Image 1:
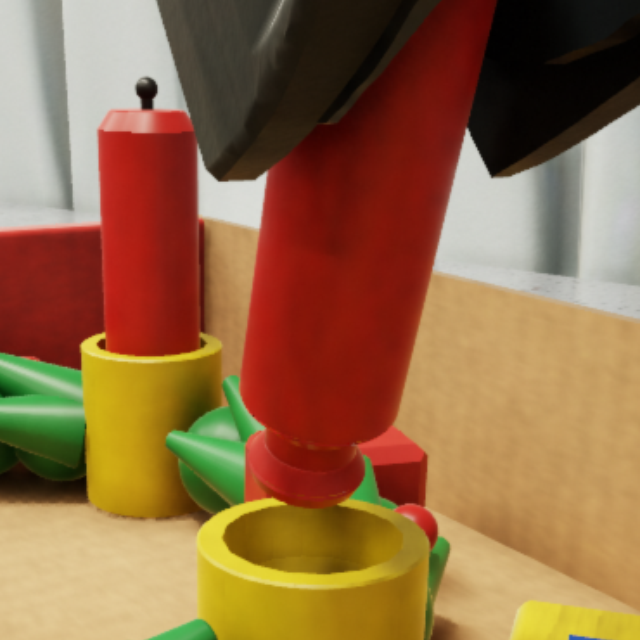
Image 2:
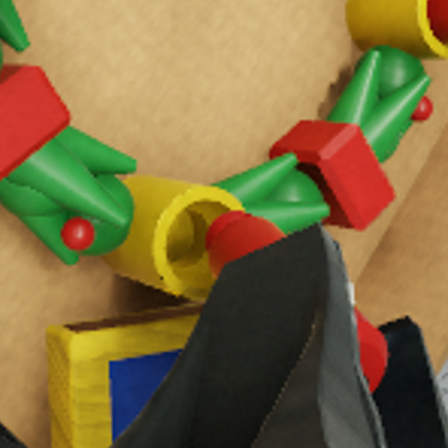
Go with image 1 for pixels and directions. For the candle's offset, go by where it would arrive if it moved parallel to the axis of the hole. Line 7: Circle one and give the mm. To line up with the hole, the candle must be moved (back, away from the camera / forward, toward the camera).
Forward, toward the camera, 3.8 mm
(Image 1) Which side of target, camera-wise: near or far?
Far.
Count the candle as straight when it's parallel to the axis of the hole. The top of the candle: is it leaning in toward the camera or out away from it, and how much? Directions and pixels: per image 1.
In toward the camera, 18.4 degrees
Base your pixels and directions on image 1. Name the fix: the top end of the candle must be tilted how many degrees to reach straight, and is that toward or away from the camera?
18.4 degrees away from the camera
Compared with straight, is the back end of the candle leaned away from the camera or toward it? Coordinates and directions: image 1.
Toward the camera
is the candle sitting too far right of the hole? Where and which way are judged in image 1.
no
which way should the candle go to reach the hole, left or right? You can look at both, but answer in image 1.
right
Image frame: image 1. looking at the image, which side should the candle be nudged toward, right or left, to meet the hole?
right
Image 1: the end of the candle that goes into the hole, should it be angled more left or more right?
right
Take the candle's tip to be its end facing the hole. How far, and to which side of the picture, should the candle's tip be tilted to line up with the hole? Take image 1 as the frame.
7.3° to the right
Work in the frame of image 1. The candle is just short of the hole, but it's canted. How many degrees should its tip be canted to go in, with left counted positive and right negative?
-7.3°
